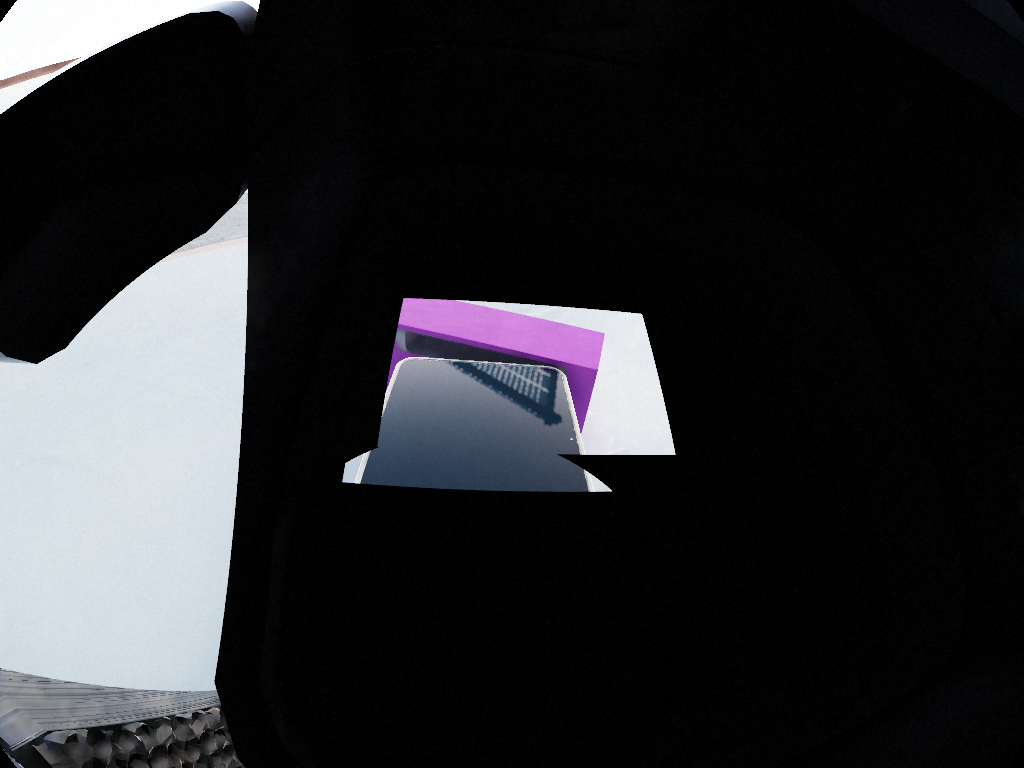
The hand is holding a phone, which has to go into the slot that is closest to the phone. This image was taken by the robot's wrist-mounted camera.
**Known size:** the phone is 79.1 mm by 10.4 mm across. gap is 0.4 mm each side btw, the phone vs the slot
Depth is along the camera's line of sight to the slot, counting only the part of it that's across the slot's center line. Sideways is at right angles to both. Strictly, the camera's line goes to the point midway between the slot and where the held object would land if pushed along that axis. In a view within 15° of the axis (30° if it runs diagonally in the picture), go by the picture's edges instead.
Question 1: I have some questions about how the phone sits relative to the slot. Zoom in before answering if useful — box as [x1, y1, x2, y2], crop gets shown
[290, 190, 680, 580]
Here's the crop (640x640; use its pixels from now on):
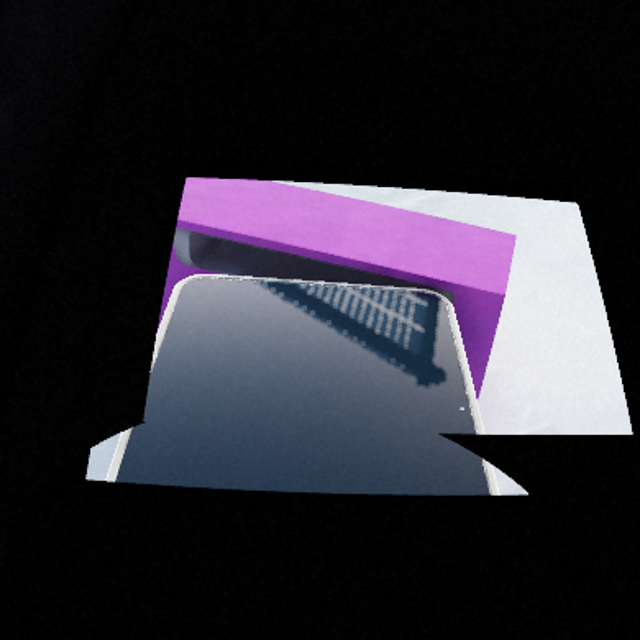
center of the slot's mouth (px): [306, 275]
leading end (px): [314, 294]
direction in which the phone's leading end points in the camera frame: [-0.03, -0.54, 0.84]
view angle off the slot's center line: 33°
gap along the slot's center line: 0.010 m
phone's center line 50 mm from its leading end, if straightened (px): [245, 392]
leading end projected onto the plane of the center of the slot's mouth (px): [324, 279]

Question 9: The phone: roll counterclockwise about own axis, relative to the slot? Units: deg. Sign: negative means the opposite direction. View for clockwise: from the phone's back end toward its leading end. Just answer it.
1

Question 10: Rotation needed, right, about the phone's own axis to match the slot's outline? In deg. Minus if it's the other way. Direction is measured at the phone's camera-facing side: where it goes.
1

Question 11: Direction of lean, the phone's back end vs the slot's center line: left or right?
right
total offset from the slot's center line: 0.006 m
